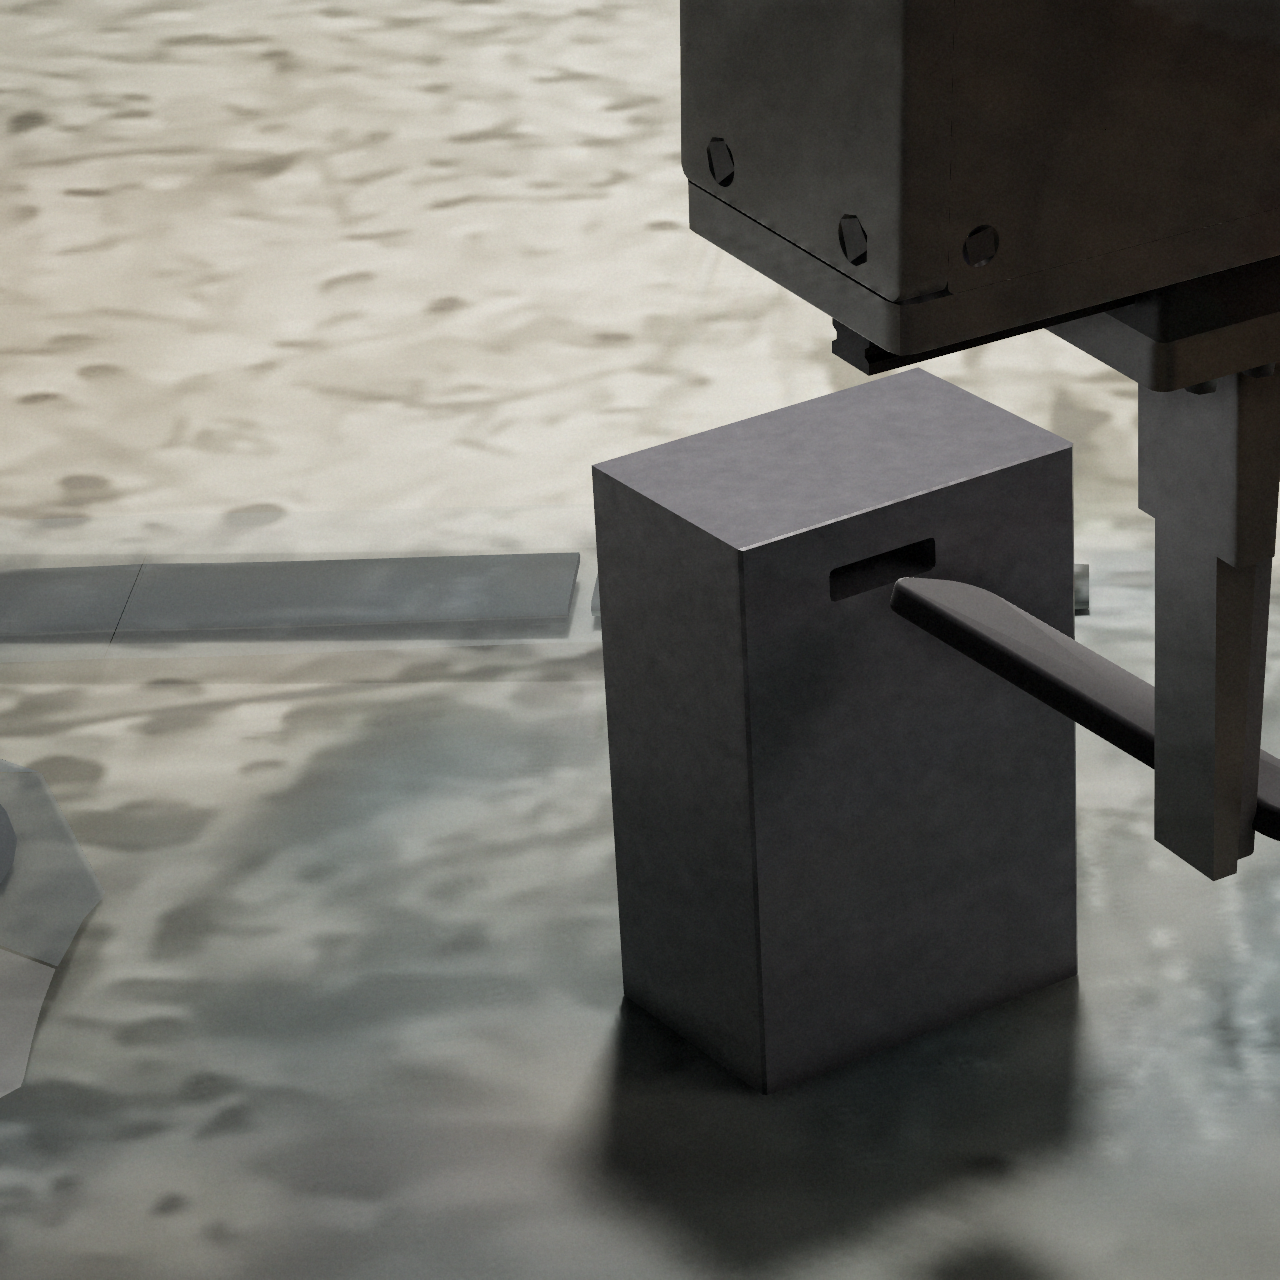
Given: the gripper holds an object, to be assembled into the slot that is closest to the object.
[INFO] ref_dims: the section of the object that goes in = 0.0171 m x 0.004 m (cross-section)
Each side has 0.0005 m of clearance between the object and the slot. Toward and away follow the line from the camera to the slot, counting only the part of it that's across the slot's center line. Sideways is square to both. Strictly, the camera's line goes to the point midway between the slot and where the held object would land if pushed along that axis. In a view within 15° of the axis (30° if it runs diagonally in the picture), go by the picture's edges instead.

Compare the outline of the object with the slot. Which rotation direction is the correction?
Counterclockwise
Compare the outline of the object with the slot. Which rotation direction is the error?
Clockwise
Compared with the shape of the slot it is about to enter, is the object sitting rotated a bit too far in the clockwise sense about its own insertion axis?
Yes
